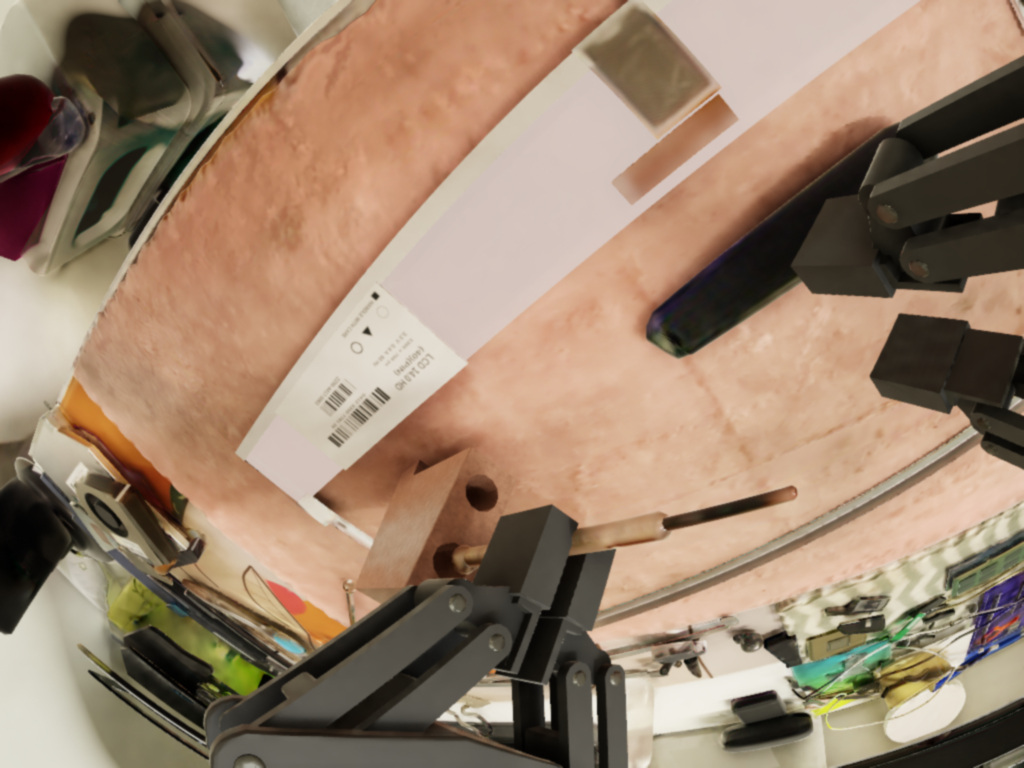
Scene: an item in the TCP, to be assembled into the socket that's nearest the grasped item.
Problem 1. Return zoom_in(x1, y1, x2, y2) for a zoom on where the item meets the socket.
zoom_in(400, 500, 510, 610)
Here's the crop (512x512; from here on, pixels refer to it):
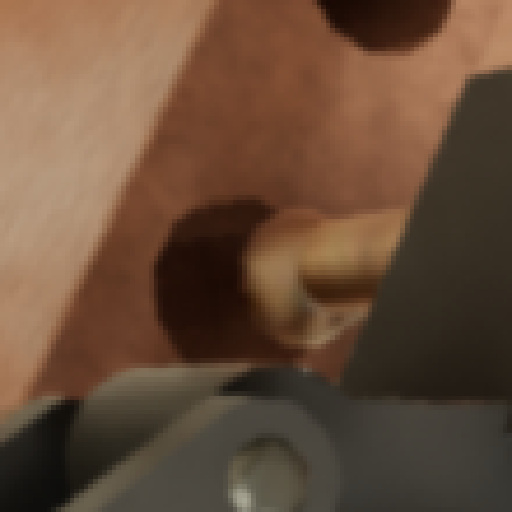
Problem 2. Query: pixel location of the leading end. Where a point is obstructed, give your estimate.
[292, 279]
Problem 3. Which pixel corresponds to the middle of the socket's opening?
[239, 290]
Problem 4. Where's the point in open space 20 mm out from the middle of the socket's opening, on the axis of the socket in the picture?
[427, 263]
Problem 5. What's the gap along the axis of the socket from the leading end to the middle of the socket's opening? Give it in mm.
1 mm
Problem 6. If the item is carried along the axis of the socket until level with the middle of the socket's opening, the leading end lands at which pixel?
[283, 280]
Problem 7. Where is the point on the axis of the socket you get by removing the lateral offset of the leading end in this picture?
[247, 289]
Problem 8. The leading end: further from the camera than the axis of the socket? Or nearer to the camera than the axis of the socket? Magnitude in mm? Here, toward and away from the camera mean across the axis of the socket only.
further, 3 mm
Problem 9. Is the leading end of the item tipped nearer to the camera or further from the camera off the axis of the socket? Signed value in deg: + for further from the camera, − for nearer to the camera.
0
